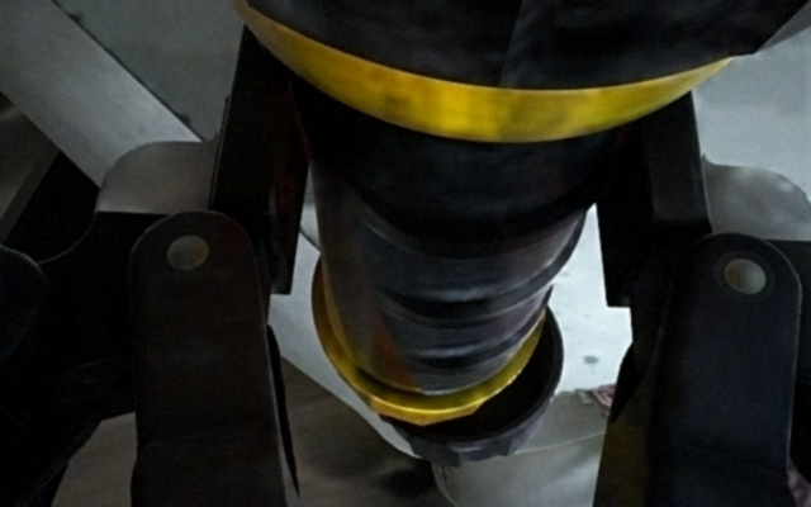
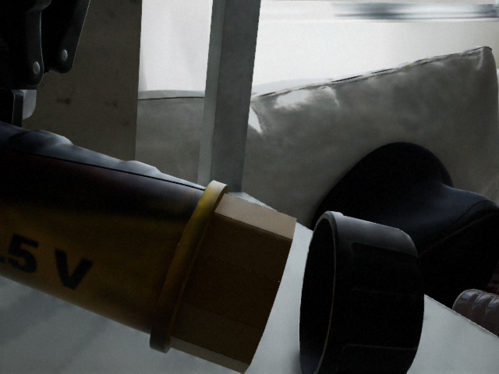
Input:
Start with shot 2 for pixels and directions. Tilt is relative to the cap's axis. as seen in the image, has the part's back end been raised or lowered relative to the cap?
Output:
it's been raised.

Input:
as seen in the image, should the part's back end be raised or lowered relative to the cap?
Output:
it should be lowered.

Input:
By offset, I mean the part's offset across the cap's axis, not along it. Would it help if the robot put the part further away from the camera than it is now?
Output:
Yes

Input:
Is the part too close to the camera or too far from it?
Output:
Too close

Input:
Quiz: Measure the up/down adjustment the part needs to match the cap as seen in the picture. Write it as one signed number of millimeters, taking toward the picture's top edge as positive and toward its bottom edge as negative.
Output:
+1.2 mm

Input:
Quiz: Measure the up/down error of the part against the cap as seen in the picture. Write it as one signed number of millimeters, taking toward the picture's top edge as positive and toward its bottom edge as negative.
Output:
-1.2 mm

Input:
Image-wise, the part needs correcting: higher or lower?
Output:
Higher
